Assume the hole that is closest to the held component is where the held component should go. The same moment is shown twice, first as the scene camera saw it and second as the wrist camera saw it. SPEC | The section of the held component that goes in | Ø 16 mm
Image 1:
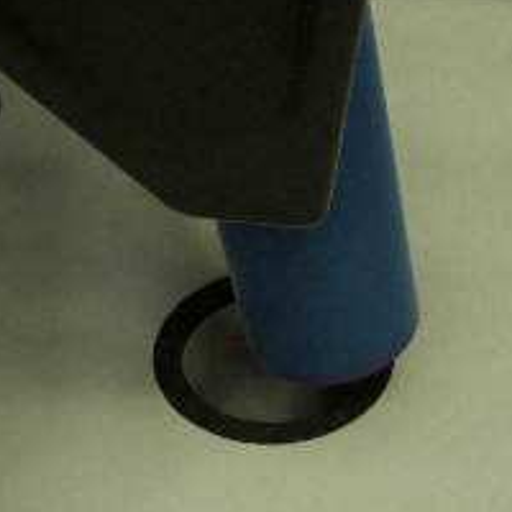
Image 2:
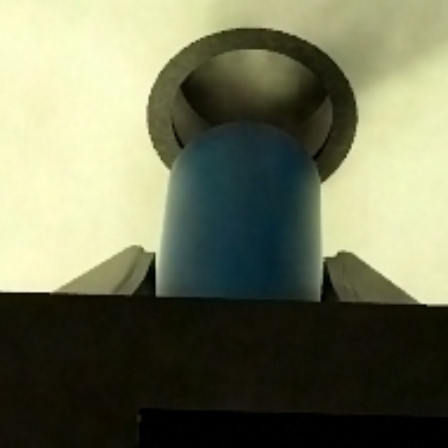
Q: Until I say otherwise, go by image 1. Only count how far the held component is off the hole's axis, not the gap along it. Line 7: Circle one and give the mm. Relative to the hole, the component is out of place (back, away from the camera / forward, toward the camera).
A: Forward, toward the camera, 0.6 mm

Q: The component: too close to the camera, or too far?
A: Too close

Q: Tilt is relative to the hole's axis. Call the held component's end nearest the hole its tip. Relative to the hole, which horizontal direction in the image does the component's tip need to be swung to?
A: Left

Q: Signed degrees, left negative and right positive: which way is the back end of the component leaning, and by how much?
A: -8°

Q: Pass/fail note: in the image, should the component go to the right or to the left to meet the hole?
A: To the left

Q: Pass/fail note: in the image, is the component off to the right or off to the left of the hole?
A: Off to the right
